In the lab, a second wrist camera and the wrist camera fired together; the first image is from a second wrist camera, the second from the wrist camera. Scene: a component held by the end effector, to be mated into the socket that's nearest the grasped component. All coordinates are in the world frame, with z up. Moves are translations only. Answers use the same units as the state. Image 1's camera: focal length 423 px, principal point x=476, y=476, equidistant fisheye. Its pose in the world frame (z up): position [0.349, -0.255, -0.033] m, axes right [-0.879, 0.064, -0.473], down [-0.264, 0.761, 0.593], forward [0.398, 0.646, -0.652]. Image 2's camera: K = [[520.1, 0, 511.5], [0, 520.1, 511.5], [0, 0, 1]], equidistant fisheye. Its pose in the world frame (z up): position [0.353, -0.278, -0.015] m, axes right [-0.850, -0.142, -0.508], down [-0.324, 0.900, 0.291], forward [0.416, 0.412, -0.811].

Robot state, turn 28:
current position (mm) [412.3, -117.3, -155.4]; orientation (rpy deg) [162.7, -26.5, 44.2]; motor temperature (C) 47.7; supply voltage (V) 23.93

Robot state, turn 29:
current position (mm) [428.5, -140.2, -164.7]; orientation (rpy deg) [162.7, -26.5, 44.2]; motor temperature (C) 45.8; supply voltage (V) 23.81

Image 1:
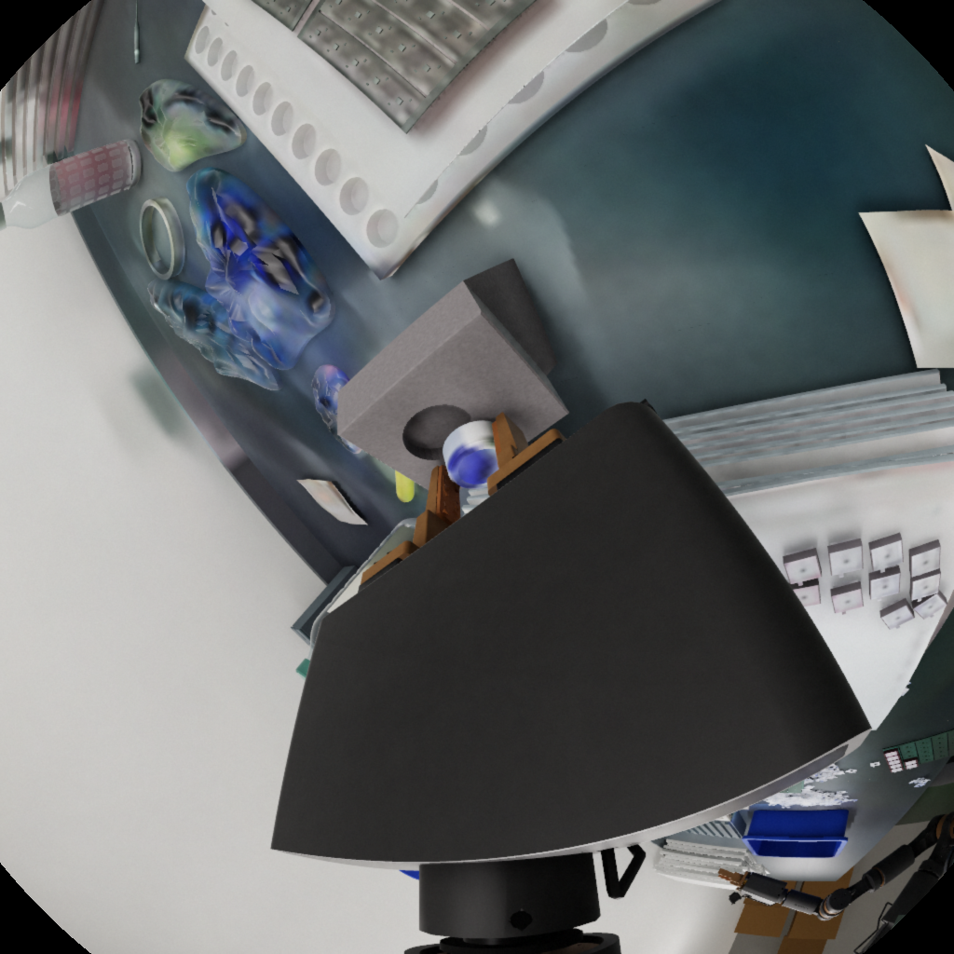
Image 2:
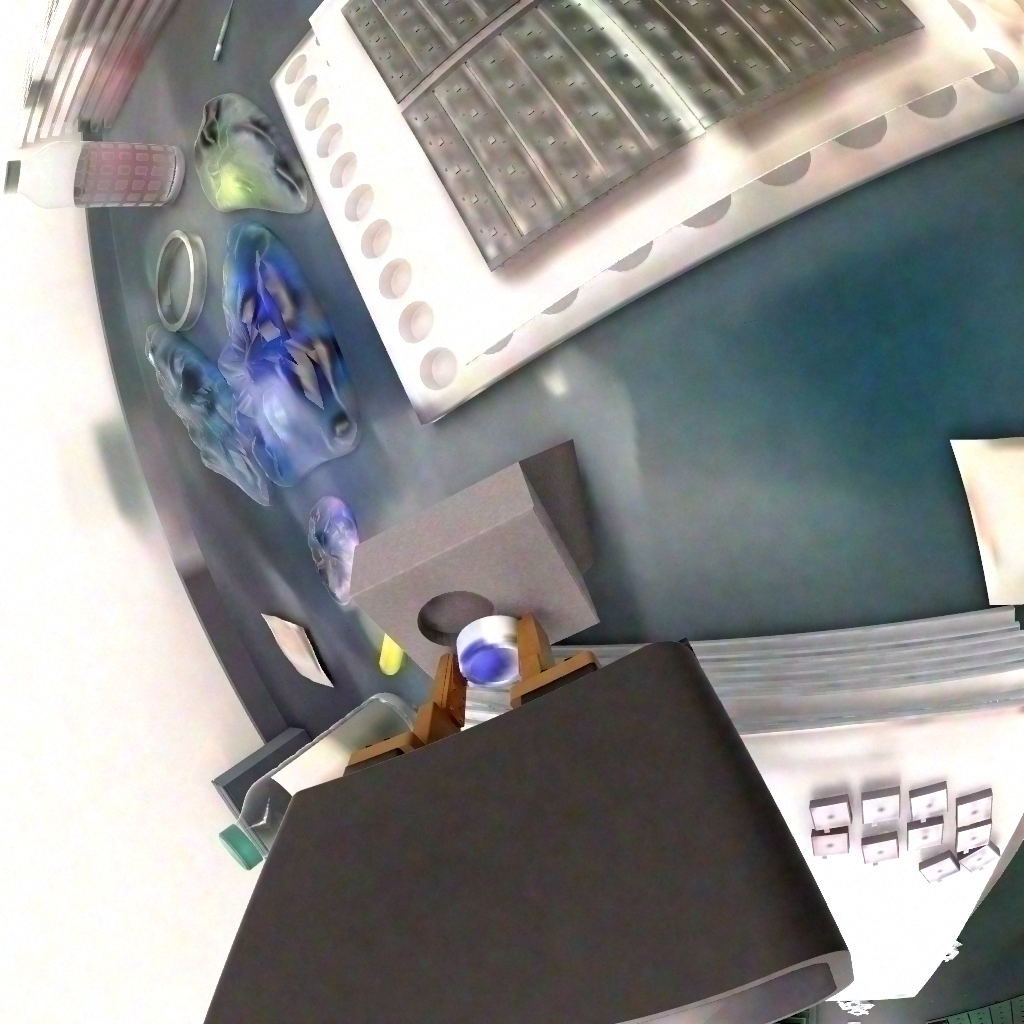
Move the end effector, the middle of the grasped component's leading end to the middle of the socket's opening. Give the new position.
[441.2, -150.0, -155.1]
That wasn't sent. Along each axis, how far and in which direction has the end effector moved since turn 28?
[16.2, -22.9, -9.3]
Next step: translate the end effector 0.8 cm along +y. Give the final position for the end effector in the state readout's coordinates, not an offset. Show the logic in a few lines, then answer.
Now at [428.5, -140.2, -164.7]
Move by [0.0, 8.0, 0.0]
x: 428.5 + 0.0 = 428.5
y: -140.2 + 8.0 = -132.2
z: -164.7 + 0.0 = -164.7
=> [428.5, -132.2, -164.7]
